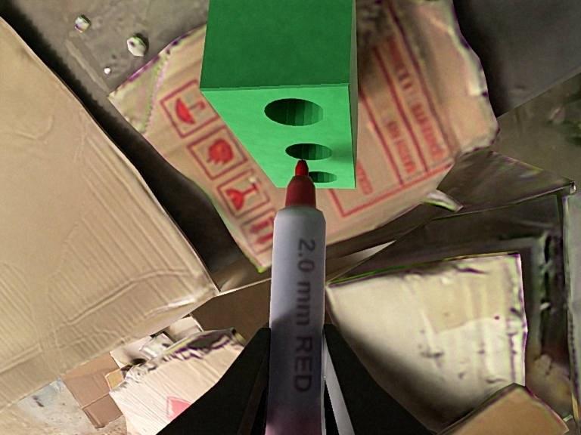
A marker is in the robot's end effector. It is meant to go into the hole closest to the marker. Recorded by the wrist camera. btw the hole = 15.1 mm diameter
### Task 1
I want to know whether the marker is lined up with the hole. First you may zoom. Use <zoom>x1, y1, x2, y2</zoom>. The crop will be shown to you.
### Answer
<zoom>200, 140, 340, 280</zoom>
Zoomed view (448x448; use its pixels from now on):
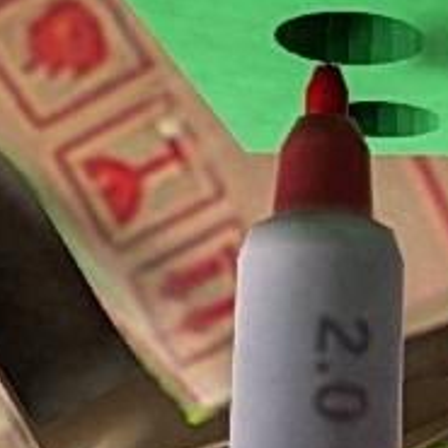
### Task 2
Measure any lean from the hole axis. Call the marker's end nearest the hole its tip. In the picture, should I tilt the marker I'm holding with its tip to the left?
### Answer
No
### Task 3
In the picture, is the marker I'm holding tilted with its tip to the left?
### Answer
Yes
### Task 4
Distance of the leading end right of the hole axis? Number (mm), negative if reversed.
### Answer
-2.0
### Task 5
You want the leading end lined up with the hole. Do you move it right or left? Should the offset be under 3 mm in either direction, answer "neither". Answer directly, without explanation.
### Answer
neither
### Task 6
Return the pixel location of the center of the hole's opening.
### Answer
(349, 39)
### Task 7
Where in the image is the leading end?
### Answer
(327, 63)
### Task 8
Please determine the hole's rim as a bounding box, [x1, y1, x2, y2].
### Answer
[274, 11, 426, 65]
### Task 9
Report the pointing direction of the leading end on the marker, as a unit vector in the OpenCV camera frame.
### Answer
[0.04, -0.98, 0.17]
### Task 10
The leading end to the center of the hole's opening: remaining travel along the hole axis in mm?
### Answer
2.6 mm
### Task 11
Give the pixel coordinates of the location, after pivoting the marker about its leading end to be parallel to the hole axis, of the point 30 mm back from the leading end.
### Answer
(309, 363)
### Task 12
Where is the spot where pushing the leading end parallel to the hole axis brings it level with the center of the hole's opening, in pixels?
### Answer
(329, 38)
